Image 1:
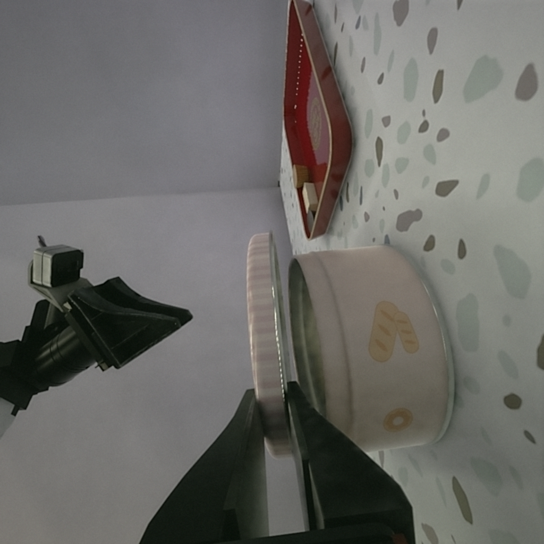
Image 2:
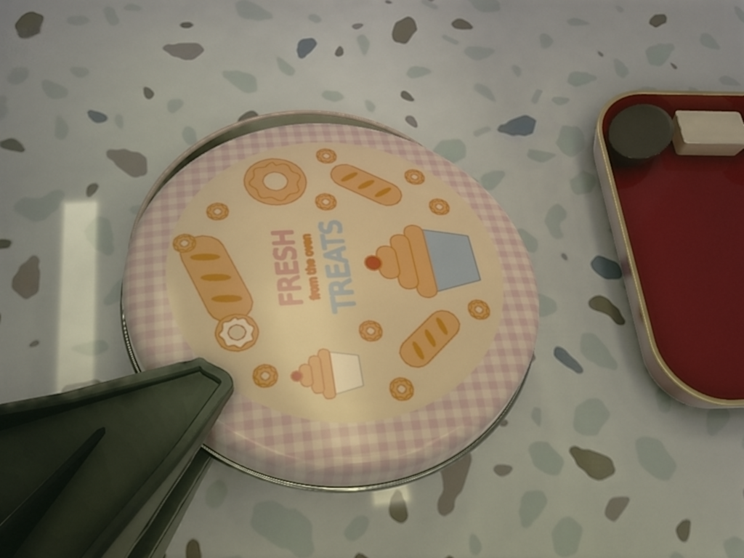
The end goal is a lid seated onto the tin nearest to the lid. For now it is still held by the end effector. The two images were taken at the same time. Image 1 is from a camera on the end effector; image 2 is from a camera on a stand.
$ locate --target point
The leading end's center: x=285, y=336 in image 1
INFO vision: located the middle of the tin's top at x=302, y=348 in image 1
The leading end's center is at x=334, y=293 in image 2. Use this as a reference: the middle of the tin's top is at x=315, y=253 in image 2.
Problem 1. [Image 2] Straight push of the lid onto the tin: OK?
Not yet. Tilt the lid's back end 7° nearer to the camera, pivoting on its leading end. Shift the lid 8.0 mm to the left and 21.4 mm further from the camera. Then push it straight on.
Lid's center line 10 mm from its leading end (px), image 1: x=270, y=338
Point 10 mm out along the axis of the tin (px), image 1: x=288, y=350
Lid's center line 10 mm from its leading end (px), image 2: x=337, y=276
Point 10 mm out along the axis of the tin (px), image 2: x=317, y=239
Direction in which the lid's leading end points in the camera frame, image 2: [-0.14, 0.56, 0.82]
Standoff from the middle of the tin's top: 12.5 mm
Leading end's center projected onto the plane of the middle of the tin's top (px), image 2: x=332, y=309
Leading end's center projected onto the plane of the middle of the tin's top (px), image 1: x=304, y=334
